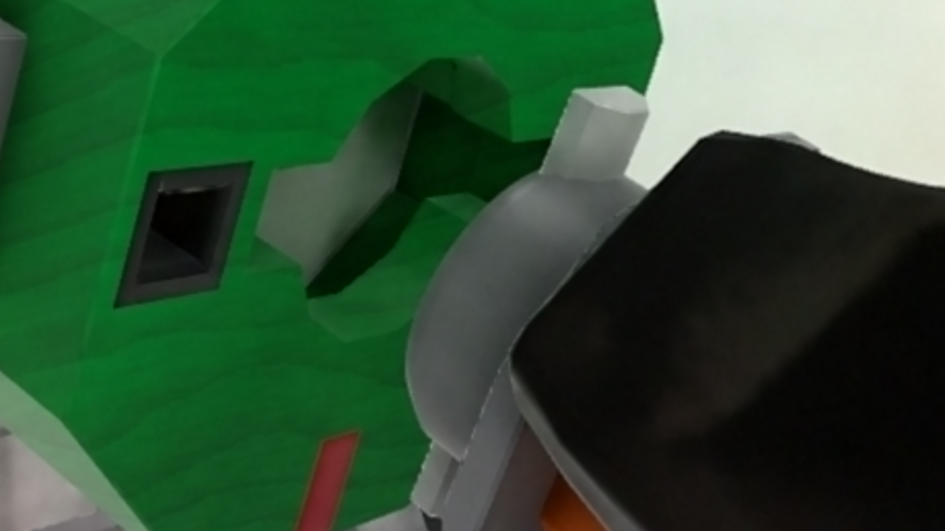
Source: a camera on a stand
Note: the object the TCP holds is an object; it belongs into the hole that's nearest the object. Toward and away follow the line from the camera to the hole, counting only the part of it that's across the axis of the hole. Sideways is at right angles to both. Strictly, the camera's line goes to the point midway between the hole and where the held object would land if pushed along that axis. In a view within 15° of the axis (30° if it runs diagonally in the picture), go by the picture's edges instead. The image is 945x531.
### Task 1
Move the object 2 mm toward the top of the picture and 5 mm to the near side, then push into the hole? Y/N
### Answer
No. That move goes the wrong way. Tilt the object's rear end 5 deg toward the top of the picture, pivoting on its leading end. Shift the object 2 mm toward the top of the picture and 5 mm to the far side. Then push it straight in.
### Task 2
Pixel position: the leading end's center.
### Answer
(504, 288)
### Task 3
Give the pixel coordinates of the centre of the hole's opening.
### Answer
(411, 199)
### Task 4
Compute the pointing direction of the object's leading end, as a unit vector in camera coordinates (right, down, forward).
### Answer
[-0.68, -0.42, 0.60]
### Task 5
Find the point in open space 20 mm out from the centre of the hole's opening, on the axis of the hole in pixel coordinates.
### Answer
(608, 311)
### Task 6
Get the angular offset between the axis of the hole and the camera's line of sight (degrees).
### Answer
58 deg
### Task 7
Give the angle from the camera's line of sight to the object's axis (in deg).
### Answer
63 deg
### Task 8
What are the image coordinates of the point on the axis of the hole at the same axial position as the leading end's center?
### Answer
(545, 275)
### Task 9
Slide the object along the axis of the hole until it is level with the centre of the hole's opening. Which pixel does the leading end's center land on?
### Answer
(369, 209)
